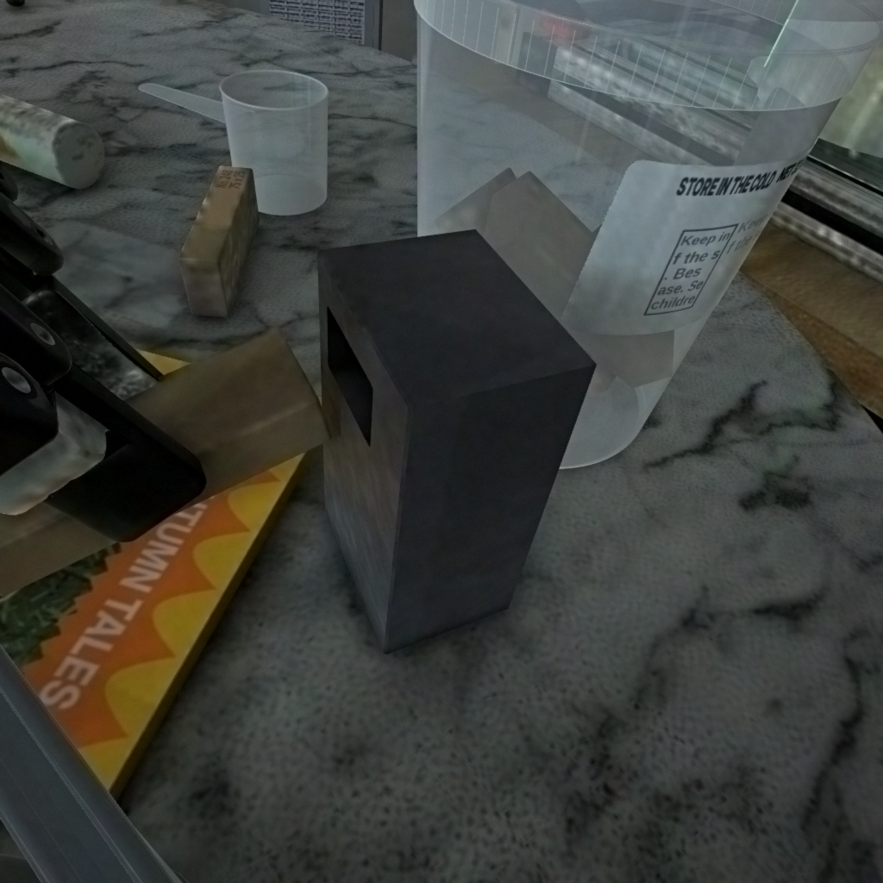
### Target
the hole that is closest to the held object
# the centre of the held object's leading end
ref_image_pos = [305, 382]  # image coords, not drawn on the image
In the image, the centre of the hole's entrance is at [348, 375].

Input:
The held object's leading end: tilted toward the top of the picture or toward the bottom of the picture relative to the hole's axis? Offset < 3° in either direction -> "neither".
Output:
up

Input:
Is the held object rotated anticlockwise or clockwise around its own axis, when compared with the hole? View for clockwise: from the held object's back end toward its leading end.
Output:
clockwise

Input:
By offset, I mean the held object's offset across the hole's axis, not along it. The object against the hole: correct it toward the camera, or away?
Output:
toward the camera

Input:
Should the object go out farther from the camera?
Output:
No

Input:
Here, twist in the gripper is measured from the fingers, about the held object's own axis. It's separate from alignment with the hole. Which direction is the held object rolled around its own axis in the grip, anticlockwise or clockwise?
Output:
clockwise

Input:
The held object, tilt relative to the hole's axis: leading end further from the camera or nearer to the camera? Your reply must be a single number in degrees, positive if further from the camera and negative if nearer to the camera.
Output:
-7
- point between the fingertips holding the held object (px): [152, 461]
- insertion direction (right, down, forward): [0.90, -0.23, 0.36]
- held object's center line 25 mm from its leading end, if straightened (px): [192, 405]
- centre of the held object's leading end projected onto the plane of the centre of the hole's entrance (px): [325, 377]
